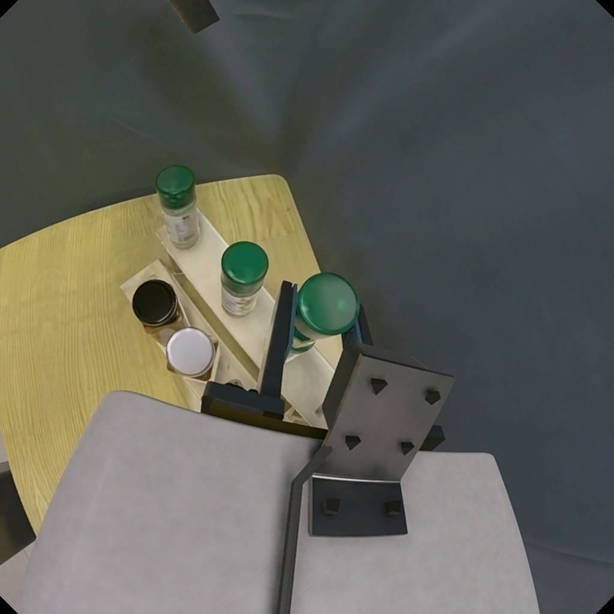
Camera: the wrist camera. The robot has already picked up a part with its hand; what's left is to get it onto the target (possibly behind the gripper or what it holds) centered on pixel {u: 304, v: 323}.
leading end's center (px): [318, 311]
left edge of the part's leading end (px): [290, 309]
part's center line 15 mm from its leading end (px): [325, 305]
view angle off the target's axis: 21°
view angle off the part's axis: 21°
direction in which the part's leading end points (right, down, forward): [-0.26, 0.23, 0.94]
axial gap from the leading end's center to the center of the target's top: 3.10 cm
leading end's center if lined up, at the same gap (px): [318, 311]
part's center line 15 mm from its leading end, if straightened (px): [326, 303]
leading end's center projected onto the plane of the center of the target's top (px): [304, 323]
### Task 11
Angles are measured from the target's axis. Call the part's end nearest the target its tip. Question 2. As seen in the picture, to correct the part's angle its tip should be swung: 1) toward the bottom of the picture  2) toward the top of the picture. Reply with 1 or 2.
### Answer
1
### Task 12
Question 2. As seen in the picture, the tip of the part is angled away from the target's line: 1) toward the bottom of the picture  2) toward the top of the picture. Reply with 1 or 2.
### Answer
2
